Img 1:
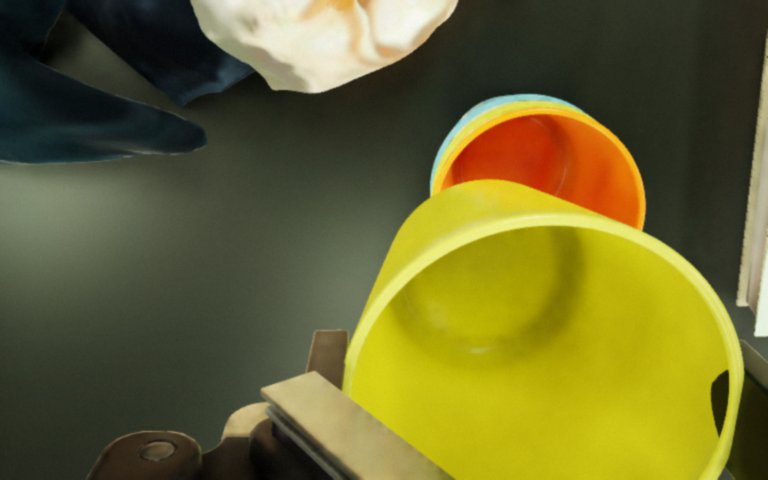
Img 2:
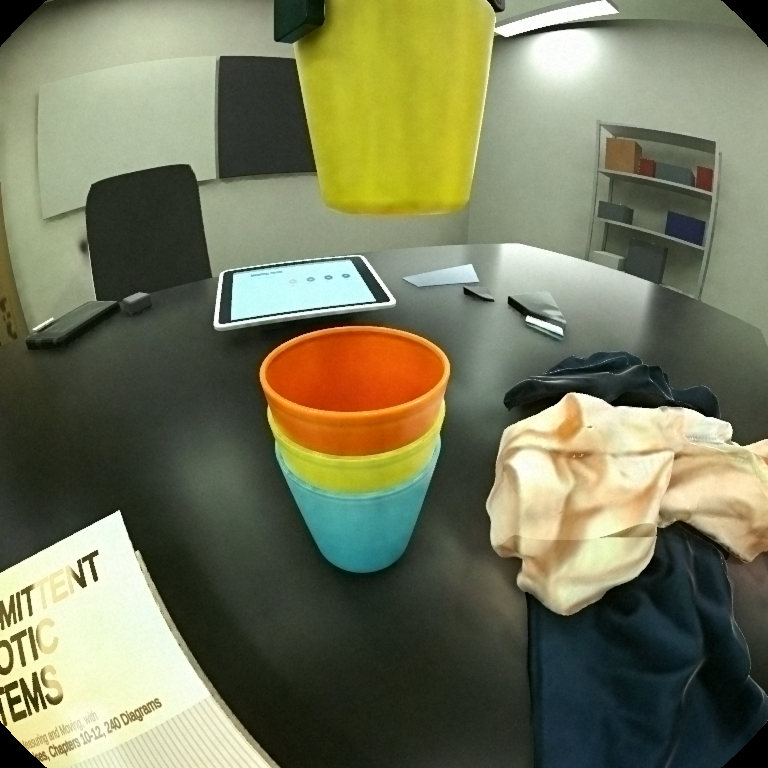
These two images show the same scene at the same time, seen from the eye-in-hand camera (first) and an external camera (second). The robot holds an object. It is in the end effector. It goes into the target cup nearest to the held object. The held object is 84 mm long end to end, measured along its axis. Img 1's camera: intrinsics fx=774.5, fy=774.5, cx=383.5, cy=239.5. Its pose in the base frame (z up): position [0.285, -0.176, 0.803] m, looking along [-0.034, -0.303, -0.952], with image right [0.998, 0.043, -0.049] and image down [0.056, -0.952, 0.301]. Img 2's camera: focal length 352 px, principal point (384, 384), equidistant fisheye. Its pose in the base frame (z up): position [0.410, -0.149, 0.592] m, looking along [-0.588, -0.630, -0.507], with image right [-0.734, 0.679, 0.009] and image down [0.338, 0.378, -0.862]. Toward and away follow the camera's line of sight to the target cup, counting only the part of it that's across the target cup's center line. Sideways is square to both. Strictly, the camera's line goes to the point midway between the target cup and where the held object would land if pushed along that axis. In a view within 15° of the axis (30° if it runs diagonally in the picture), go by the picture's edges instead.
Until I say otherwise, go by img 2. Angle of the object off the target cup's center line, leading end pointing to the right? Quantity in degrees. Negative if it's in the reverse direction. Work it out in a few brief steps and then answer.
Leading end at (395, 209)
50 mm back along its center line: (394, 90)
If it were straight, that would be at (397, 92)
The difference has a component of 3.6 px to the left
At about 2.61 px/mm, that's 3.6 / 2.61 = 1.4 mm
Its tail end leans asin(1.4 / 50) = 2° that way, so its leading end points to the right
=> 2
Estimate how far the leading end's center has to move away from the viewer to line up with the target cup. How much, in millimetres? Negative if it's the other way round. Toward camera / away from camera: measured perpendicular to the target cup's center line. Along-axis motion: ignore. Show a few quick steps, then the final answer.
Img 2: leading end at (395, 209), target cup at (354, 359)
Img 1: leading end at (482, 271), target cup at (537, 214)
Let g be the gap along the axis, d the offset away from img 2's camera, and s the offset to the right in img 2
s ≈ 16.6 mm
In img 2 it looks 60.1 mm out along the axis: 0.9 g + 0.44 d - 0.03 s = 60.1
In img 1 it looks -21.4 mm across the axis (right is positive): -0.96 d - 0.29 s = -21.4
Solving: g = 58.9 mm, d = 17.3 mm
=> -17.3
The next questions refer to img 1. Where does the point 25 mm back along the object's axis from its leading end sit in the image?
(495, 301)
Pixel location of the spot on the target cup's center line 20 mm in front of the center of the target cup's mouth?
(545, 230)
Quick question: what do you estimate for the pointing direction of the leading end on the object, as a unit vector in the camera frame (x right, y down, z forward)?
[-0.01, -0.28, 0.96]
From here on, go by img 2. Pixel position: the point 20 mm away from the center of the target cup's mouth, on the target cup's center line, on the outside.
(353, 313)
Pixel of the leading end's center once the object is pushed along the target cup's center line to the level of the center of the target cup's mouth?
(393, 342)
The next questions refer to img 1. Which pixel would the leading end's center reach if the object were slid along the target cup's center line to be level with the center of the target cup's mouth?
(471, 216)
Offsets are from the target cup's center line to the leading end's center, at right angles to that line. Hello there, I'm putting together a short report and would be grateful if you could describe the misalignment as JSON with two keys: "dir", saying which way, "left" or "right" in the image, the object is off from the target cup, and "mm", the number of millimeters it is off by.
{"dir": "left", "mm": 22.7}
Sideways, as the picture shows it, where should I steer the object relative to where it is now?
Further right
